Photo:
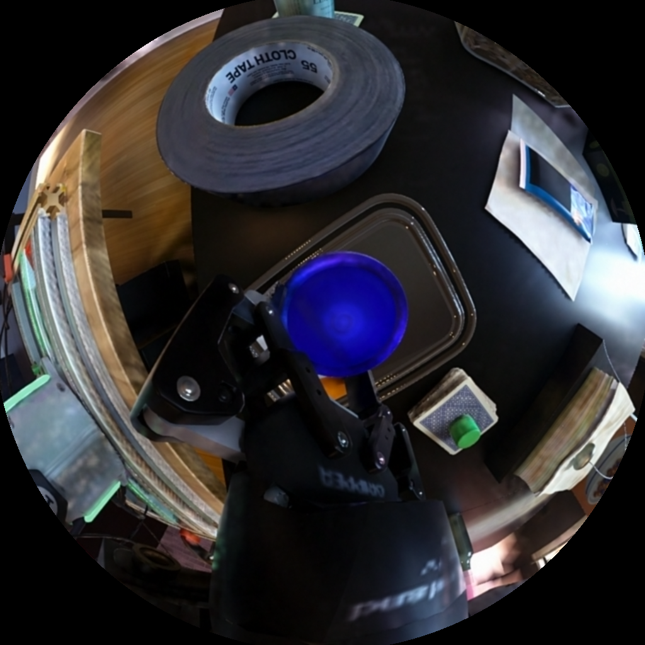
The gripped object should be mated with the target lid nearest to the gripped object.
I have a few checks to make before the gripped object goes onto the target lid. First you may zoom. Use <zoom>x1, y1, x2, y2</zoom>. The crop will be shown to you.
<zoom>150, 60, 530, 440</zoom>
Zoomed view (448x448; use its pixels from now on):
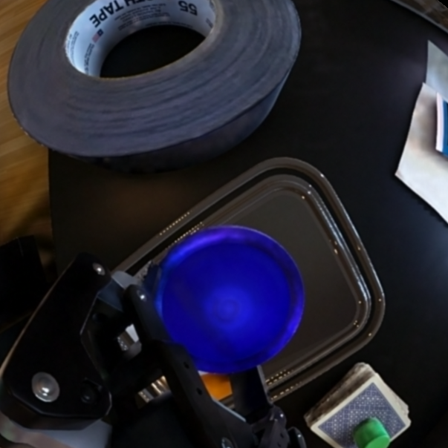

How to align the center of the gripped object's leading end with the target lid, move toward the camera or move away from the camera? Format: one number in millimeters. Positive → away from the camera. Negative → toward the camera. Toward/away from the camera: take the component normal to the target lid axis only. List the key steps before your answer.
Leading end at (226, 304), target lid at (237, 317)
Gap along the axis ≈ 11.7 mm
Pushed straight on, it lands at (226, 298)
Its miss has a component of 19.7 px toward the camera
Scale that way ≈ 1.56 px/mm
Offset = 19.7 / 1.56 = 12.6 mm
So: 12.6

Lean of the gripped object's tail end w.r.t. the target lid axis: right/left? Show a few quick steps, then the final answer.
Leading end at (226, 304)
10 mm back along its center line: (229, 312)
If it were straight, that would be at (227, 310)
The difference has a component of 1.9 px right
At about 1.9 px/mm, that's 1.9 / 1.9 = 1.0 mm
Its tail end leans asin(1.0 / 10) = 6° that way, so its leading end points left
So: Right

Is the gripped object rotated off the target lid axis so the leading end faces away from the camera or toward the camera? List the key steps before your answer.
Leading end at (226, 304)
10 mm back along its center line: (229, 312)
If it were straight, that would be at (227, 310)
The difference has a component of 2.2 px away from the camera
At about 1.8 px/mm, that's 2.2 / 1.8 = 1.2 mm
Its tail end leans asin(1.2 / 10) = 7° that way, so its leading end points toward the camera
So: Toward

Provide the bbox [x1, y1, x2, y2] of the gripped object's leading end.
[147, 225, 300, 368]

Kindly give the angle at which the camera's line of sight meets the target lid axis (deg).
21°

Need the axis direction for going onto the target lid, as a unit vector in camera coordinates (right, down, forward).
[0.06, -0.32, 0.95]

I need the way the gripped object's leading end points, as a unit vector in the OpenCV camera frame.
[-0.06, -0.42, 0.91]

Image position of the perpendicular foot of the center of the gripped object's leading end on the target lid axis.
(238, 324)
